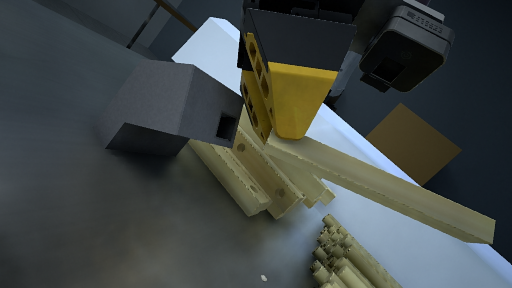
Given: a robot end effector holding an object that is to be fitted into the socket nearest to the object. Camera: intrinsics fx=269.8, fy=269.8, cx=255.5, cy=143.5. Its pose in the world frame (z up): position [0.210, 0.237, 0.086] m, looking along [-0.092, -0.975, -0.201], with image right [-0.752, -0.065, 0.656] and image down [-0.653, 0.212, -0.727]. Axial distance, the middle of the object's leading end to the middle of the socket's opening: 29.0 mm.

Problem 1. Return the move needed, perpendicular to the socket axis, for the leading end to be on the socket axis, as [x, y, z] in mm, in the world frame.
[0.4, 0.2, 0.5]
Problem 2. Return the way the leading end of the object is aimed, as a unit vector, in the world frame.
[0.95, -0.04, -0.30]
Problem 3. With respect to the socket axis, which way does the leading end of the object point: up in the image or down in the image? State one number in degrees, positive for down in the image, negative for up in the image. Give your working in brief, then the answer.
Leading end at [268, 137]
50 mm back along its center line: [347, 172]
If it were straight, that would be at [358, 156]
The difference has a component of 19.1 px down in the image
At about 1.85 px/mm, that's 19.1 / 1.85 = 10.3 mm
Its rear end leans asin(10.3 / 50) = 12° that way, so its leading end points up in the image
So: -12
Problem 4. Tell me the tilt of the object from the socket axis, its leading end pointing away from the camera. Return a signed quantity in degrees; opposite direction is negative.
-23
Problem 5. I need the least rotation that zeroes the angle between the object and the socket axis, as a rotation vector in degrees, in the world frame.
[-6, 15, -20]
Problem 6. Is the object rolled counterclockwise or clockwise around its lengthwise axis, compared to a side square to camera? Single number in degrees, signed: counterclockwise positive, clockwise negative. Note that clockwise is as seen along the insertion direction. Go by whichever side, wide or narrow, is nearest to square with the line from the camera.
-20
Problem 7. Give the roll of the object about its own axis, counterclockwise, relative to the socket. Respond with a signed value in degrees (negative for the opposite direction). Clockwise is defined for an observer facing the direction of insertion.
-18
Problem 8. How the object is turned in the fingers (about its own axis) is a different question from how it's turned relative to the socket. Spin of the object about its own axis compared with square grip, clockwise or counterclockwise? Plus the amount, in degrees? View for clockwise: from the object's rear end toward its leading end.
4° counterclockwise
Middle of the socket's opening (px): [226, 127]
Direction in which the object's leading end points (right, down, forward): [-0.91, -0.41, 0.02]
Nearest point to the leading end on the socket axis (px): [268, 136]
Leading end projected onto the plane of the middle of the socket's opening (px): [226, 128]
